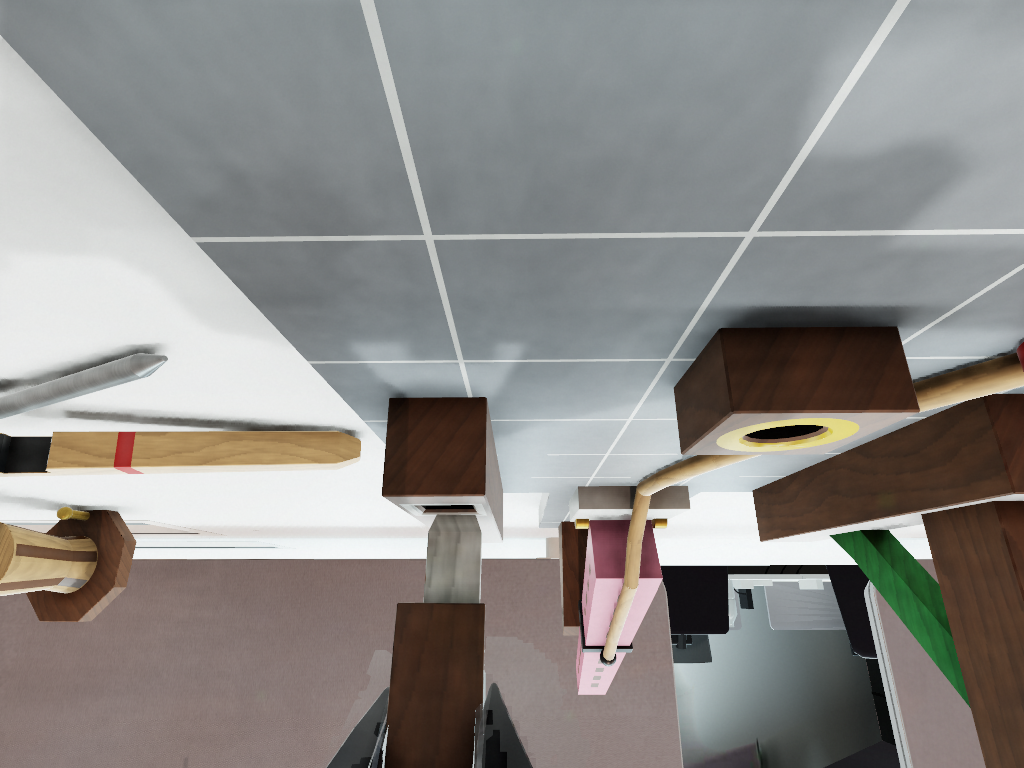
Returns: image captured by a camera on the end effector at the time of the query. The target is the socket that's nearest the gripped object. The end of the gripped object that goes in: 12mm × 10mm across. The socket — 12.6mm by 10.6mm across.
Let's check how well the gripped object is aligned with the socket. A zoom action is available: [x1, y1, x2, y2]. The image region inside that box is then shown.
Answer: [300, 418, 650, 768]
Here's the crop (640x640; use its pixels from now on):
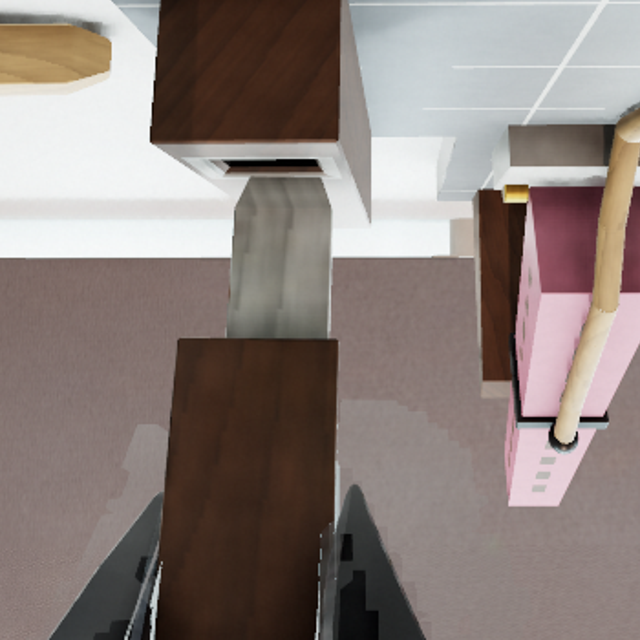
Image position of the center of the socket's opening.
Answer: (267, 168)
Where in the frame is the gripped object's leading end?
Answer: (287, 186)
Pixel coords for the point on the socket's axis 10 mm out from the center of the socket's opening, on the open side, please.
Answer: (263, 263)
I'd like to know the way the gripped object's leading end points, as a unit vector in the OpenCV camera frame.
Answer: [0.01, -0.90, 0.43]
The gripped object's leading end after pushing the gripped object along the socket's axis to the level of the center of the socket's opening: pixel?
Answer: (288, 166)
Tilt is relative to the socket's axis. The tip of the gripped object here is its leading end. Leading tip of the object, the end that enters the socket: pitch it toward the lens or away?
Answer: Toward the lens
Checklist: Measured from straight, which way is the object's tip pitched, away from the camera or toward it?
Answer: The tip is pitched 5° away from the camera.
